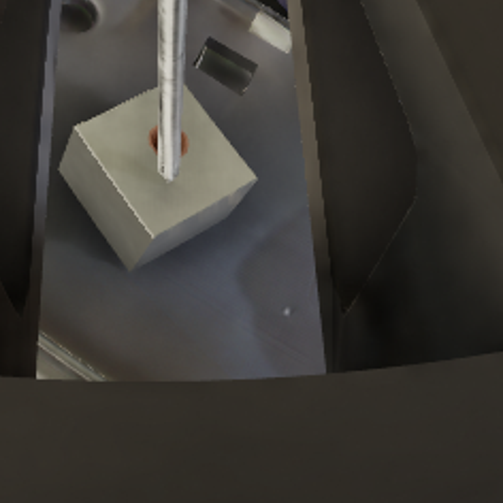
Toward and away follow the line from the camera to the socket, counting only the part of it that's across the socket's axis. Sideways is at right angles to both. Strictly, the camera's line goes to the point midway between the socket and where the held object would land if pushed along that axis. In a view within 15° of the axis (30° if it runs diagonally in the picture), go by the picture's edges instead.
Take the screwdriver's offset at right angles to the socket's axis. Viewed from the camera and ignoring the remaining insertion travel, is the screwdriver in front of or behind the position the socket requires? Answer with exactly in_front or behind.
in_front

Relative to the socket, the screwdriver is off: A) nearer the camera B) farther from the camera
A

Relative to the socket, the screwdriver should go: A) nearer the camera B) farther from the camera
B

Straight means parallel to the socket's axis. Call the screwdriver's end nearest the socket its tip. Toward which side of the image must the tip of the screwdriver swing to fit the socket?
Left
